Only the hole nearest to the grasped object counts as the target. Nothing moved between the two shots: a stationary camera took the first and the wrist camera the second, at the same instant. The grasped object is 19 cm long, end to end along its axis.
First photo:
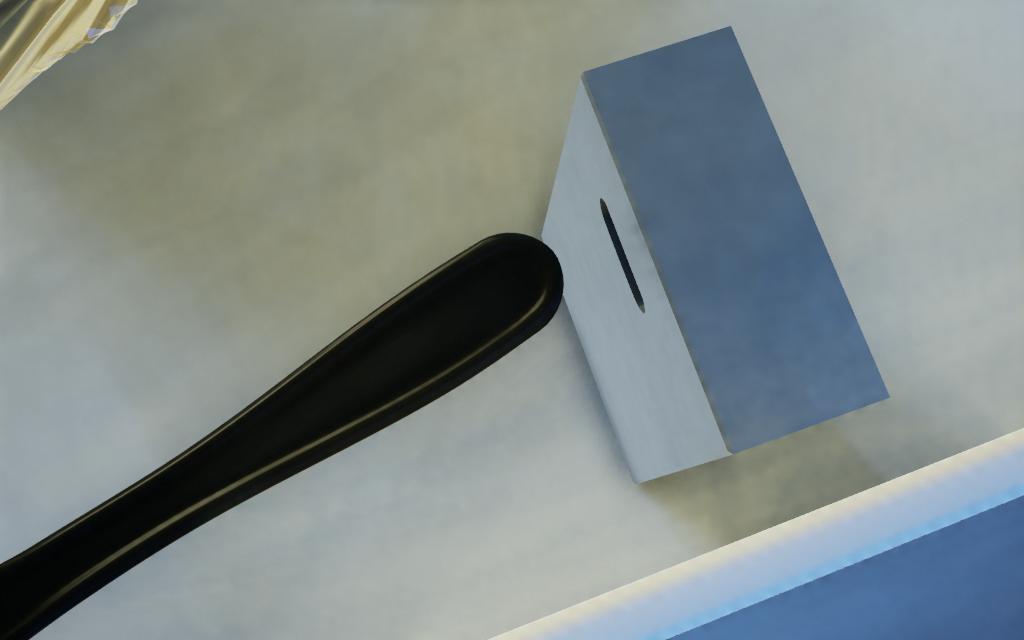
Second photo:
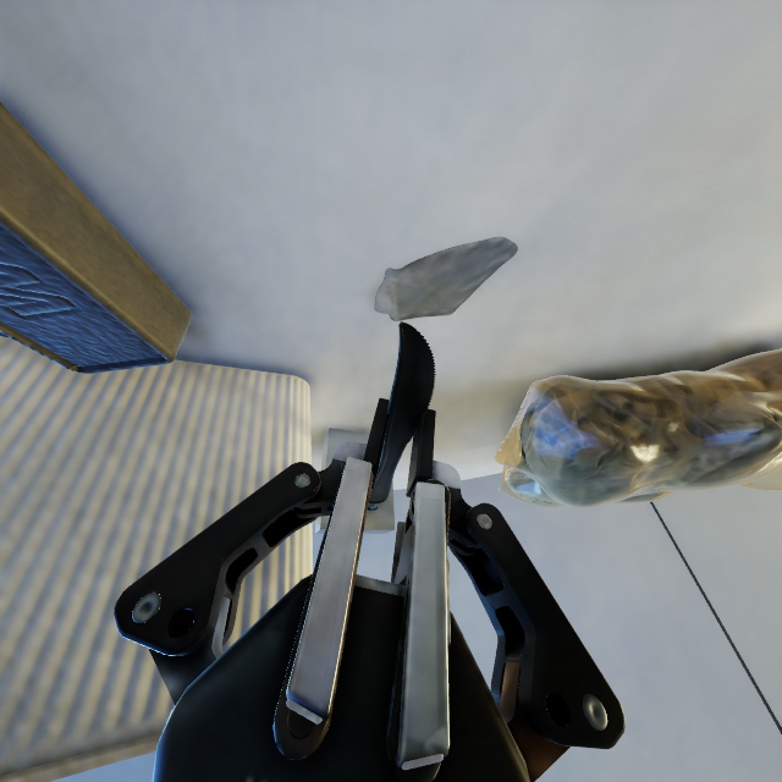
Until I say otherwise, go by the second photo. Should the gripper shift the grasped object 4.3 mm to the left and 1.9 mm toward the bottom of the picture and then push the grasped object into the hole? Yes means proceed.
No. Swing the grasped object's tail end 14 degrees to the right and 5 degrees toward the bottom of the picture, pivoting on its leading end. Then make that move, and slide it straight in.
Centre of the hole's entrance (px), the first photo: [621, 255]
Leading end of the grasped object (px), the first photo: [554, 254]
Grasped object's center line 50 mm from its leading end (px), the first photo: [316, 412]
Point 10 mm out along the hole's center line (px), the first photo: [568, 273]
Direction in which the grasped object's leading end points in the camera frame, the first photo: [0.83, -0.55, 0.06]
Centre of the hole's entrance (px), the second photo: [366, 506]
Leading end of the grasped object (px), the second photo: [374, 502]
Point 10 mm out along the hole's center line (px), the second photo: [369, 504]
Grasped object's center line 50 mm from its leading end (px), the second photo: [381, 481]
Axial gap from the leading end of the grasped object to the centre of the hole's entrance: 10.8 mm
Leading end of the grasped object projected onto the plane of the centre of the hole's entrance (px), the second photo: [370, 504]
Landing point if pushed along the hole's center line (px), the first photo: [611, 235]
